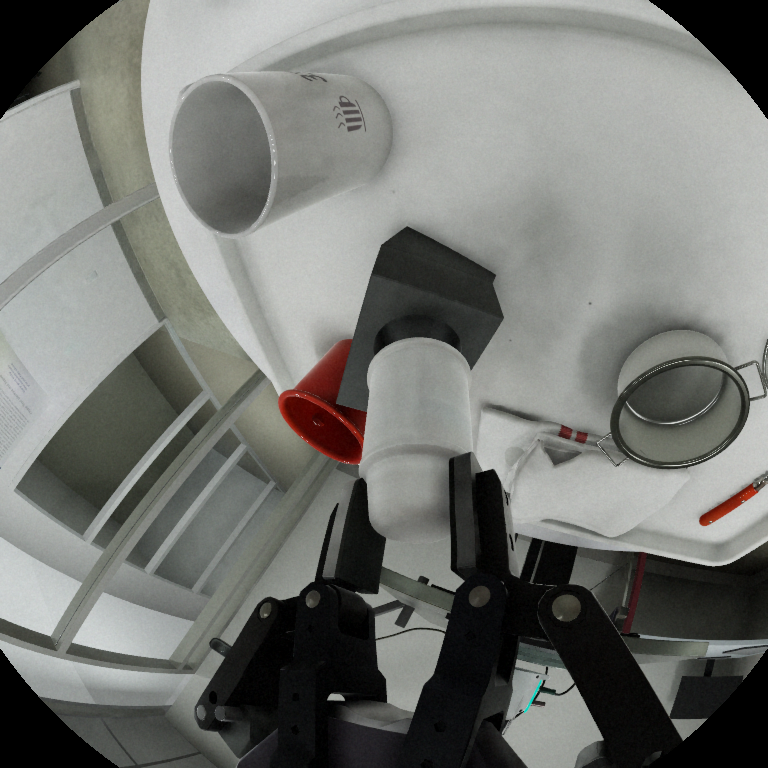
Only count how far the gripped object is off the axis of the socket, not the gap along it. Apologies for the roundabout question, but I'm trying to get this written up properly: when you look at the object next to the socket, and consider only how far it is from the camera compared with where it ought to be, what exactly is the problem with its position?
It's too close to the camera

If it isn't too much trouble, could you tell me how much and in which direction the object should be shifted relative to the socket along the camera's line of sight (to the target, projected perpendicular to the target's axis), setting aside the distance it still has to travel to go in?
10.8 mm away from the camera

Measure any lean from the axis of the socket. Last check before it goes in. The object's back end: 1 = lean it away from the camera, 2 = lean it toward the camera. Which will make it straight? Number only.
1

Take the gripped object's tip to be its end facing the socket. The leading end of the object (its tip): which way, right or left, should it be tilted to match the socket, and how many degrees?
Right, 2°

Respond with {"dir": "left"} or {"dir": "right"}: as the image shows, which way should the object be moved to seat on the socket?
{"dir": "left"}
